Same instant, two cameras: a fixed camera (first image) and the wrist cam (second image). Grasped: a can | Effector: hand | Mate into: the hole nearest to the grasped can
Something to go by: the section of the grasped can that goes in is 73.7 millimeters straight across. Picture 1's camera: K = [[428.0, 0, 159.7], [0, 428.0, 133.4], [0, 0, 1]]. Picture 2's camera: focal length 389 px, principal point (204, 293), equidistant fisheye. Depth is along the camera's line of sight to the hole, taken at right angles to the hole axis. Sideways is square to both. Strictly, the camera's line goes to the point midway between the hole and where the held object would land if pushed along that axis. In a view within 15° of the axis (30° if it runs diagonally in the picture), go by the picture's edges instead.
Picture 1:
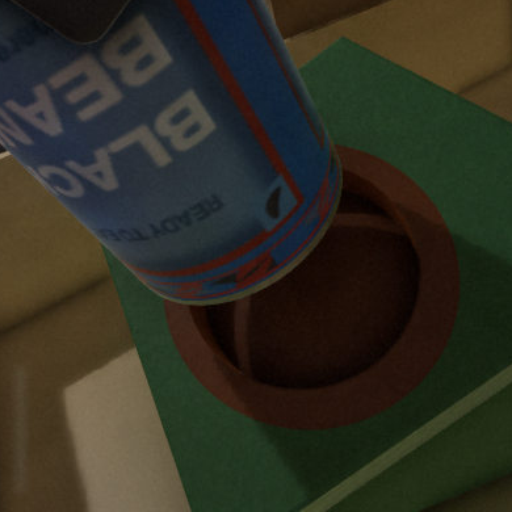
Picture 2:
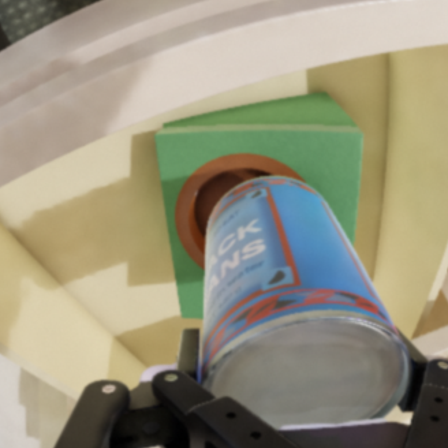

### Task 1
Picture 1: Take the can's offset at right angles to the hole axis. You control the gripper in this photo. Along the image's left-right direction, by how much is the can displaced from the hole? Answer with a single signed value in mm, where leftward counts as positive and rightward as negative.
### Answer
+3.9 mm
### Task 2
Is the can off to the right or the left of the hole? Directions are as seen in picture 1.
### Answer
It's off to the left.
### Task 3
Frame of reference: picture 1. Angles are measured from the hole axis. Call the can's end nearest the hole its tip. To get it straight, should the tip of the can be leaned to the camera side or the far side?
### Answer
Lean it 10° to the far side.
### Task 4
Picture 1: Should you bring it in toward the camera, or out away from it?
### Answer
In toward the camera
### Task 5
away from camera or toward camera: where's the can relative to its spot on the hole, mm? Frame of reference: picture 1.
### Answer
away from camera, 16.7 mm
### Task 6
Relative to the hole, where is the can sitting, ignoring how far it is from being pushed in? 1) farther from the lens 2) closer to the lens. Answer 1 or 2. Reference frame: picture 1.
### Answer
1
